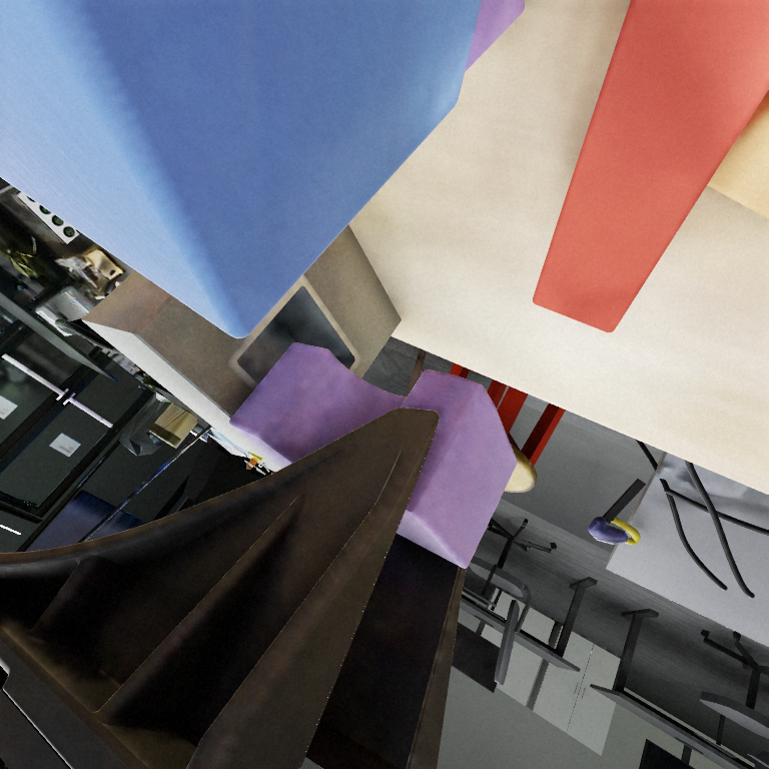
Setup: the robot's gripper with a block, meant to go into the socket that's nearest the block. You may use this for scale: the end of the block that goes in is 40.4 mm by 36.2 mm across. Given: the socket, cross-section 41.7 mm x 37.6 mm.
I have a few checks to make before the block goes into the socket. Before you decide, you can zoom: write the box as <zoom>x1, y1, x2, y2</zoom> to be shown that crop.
<zoom>160, 70, 610, 520</zoom>
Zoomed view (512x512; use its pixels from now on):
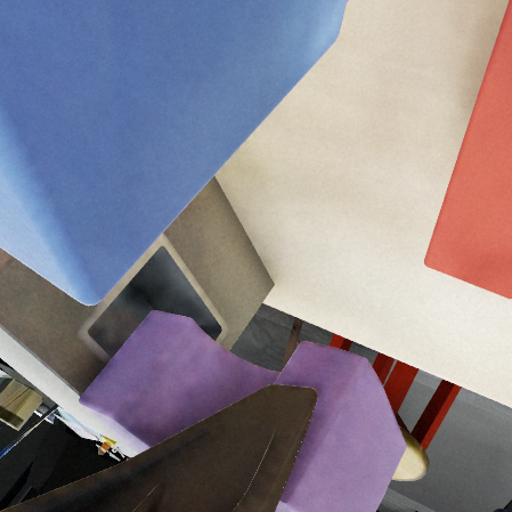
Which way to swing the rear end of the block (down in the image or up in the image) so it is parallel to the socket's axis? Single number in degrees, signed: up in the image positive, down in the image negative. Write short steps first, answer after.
Leading end at x=151, y=390
50 mm back along its center line: x=272, y=434
If it were straight, that would be at x=271, y=432
The difference has a component of 2.3 px down in the image
At about 3.88 px/mm, that's 2.3 / 3.88 = 0.6 mm
Its rear end leans asin(0.6 / 50) = 1° that way, so its leading end points up in the image
=> 1
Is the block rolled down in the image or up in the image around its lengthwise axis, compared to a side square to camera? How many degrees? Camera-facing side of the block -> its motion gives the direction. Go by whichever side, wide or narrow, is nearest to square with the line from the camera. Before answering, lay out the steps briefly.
Across its leading end, its midline runs from x=117, y=436 to x=183, y=348
Square to the camera, that would run from x=130, y=443 to x=172, y=338
So it's rolled about 20° up in the image
=> up, 20°
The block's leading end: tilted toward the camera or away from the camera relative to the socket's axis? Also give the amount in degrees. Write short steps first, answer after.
If it were straight, the block would be seen about 40° from end-on
It's seen about 41° from end-on
Its rear end leans 41 - 40 = 1° away from the camera, so its leading end points toward the camera
=> toward, 1°
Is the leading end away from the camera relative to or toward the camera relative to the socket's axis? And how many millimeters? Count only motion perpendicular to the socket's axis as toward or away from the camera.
toward, 0.1 mm
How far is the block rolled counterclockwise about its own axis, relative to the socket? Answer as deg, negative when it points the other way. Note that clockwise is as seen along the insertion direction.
0
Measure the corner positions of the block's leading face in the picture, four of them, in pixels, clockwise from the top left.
x=151, y=307, x=211, y=382, x=152, y=466, x=74, y=400
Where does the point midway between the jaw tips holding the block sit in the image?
x=322, y=438
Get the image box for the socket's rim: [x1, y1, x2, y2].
[85, 243, 223, 411]
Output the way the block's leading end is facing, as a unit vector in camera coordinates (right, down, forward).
[-0.76, -0.19, 0.63]
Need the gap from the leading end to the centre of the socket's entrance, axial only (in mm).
3.1 mm
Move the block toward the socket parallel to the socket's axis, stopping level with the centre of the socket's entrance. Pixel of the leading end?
x=146, y=388
